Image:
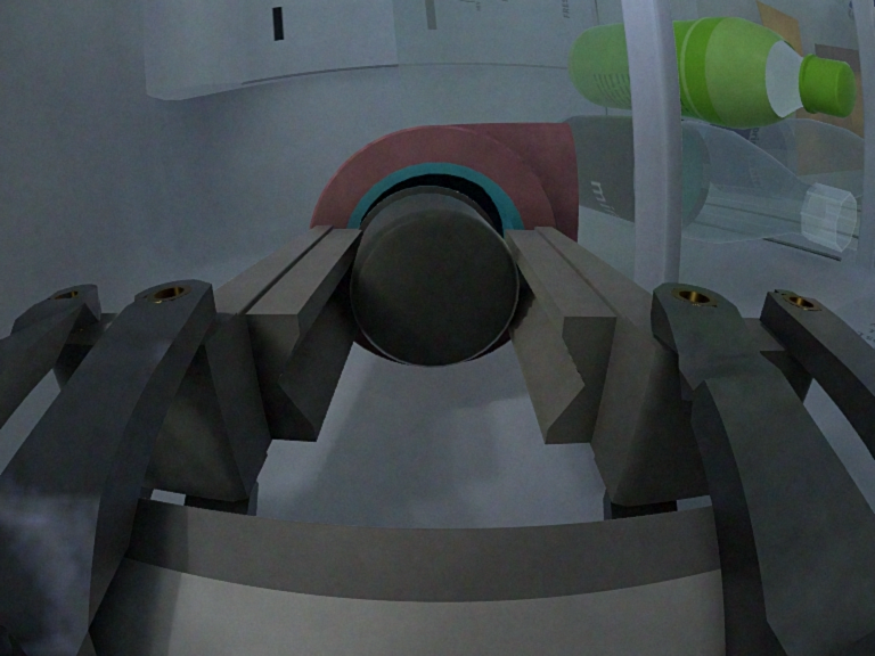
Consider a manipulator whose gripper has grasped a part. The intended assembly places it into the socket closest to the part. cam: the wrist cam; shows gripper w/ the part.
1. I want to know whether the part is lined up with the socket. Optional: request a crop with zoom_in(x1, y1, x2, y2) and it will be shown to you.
zoom_in(250, 80, 540, 370)
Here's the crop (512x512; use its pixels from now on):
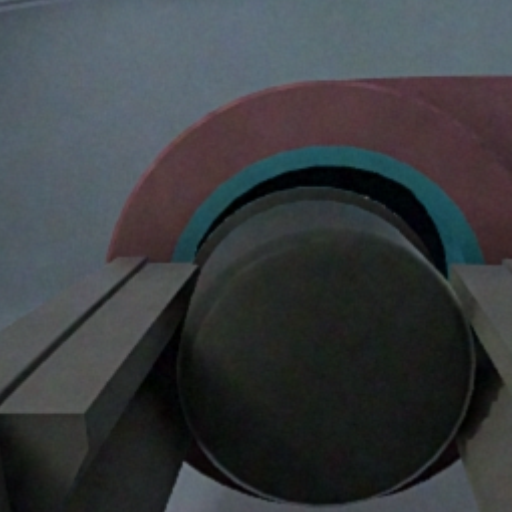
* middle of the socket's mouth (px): (328, 310)
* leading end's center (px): (313, 317)
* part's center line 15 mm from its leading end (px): (321, 351)
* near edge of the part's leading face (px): (280, 190)
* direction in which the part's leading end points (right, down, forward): [-0.09, -0.42, 0.90]
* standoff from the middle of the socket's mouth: 1 mm
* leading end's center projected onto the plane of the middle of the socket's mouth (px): (312, 315)
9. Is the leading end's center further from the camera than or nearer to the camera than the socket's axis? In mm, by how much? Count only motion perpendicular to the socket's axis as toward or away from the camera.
0 mm
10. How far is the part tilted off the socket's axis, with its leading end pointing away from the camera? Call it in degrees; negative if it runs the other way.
0
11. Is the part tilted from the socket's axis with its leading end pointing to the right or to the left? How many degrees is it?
1 degree left
